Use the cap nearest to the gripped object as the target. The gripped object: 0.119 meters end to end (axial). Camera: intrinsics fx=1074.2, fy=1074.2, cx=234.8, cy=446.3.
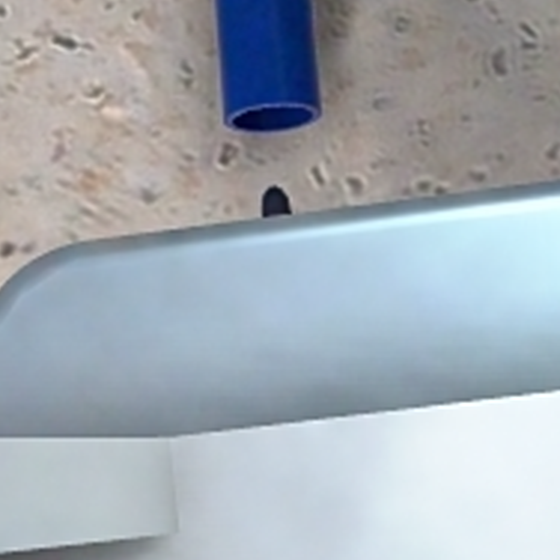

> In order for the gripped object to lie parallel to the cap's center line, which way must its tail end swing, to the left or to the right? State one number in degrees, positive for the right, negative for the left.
-1
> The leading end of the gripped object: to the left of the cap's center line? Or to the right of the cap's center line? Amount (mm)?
0.6 mm left
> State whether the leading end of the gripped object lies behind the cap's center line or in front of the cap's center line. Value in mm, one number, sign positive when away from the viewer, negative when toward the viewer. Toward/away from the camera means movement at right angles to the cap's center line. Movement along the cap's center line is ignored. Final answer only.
-8.2
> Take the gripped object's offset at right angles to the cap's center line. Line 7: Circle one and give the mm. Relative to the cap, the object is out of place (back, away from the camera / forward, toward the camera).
Forward, toward the camera, 8.2 mm
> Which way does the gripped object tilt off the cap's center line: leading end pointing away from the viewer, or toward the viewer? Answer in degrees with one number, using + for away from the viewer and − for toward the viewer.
+2
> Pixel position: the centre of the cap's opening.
[272, 119]
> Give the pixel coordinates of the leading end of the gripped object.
[273, 185]
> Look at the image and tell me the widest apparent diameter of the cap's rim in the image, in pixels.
80
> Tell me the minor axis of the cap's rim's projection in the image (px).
24
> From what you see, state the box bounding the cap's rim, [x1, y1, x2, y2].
[232, 106, 312, 131]
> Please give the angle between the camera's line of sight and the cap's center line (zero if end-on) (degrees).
73
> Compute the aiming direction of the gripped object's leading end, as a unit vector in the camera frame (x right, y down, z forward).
[-0.09, -0.99, 0.04]
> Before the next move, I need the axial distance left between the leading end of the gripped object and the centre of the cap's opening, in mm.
12.3
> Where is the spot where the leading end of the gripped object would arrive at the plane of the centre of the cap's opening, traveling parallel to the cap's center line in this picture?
[267, 103]
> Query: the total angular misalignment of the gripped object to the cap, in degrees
3
